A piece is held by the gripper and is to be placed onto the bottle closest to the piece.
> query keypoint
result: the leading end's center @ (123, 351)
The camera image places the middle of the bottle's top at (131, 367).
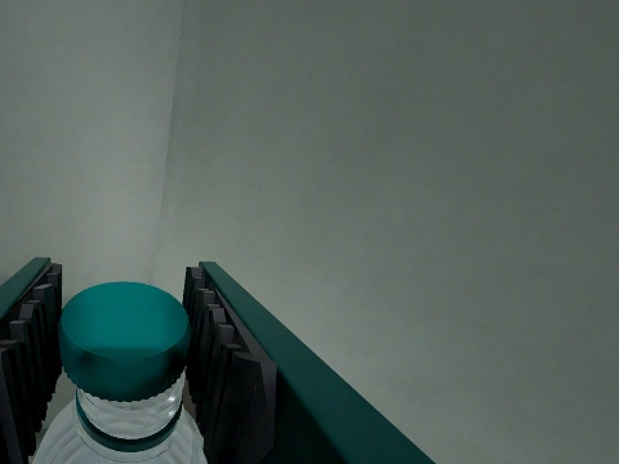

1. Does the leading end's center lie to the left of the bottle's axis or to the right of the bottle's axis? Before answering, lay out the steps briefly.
Leading end at (123, 351), bottle at (131, 367)
Gap along the axis ≈ 2.9 mm
Pushed straight on, it lands at (123, 358)
Its miss has a component of 8.1 px to the left
Scale that way ≈ 3.83 px/mm
Offset = 8.1 / 3.83 = 2.1 mm
=> Left

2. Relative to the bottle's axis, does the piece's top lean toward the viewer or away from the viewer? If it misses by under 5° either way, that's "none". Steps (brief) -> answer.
Leading end at (123, 351)
10 mm back along its center line: (124, 320)
If it were straight, that would be at (125, 322)
The difference has a component of 1.3 px away from the viewer
At about 2.78 px/mm, that's 1.3 / 2.78 = 0.5 mm
Its top leans asin(0.5 / 10) = 3° that way, so its leading end points toward the viewer
=> none

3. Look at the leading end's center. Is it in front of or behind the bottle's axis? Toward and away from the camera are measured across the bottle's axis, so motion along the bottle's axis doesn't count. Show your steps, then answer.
Leading end at (123, 351), bottle at (131, 367)
Gap along the axis ≈ 2.9 mm
Pushed straight on, it lands at (123, 358)
Its miss has a component of 8.1 px away from the viewer
Scale that way ≈ 2.92 px/mm
Offset = 8.1 / 2.92 = 2.8 mm
=> Behind

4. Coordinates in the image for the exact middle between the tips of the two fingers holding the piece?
(123, 304)

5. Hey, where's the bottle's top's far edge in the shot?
(132, 329)

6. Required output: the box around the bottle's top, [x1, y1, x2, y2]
[76, 330, 185, 416]
